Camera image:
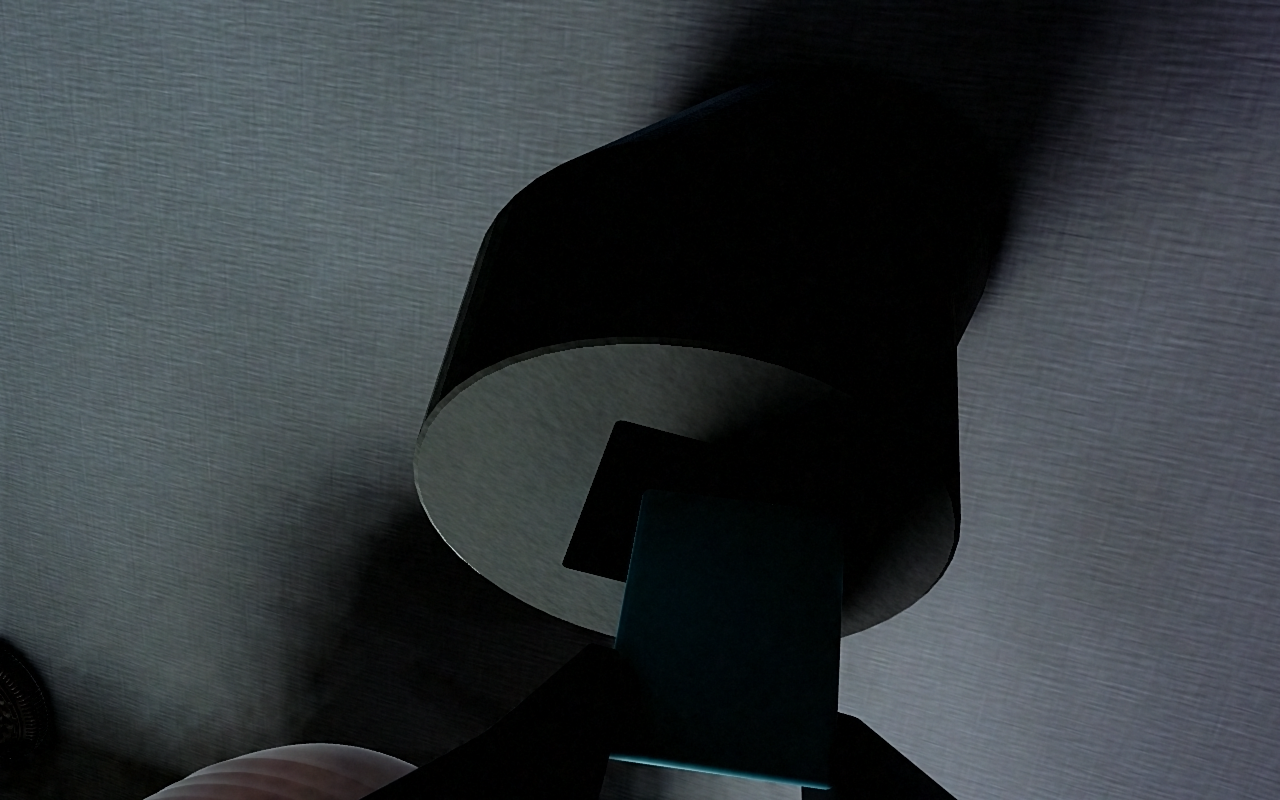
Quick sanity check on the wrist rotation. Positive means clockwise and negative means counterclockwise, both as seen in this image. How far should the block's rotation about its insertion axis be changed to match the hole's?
13.3°
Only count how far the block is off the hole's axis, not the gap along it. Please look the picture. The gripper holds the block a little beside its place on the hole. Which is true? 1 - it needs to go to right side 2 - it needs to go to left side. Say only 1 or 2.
2
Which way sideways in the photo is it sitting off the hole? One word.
right
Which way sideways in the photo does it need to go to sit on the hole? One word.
left
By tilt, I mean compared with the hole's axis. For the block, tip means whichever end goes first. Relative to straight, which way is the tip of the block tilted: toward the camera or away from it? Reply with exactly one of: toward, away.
away
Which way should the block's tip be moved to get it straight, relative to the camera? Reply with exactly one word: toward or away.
toward
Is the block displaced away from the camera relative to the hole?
Yes
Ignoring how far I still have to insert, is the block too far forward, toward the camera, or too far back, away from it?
It's too far back.
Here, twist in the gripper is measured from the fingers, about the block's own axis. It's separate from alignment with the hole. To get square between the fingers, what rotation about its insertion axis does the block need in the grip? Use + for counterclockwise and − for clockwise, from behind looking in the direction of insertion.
-14.2°
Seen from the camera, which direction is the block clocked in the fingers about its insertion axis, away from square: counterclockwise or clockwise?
counterclockwise
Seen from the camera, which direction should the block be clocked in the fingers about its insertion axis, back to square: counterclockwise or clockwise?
clockwise
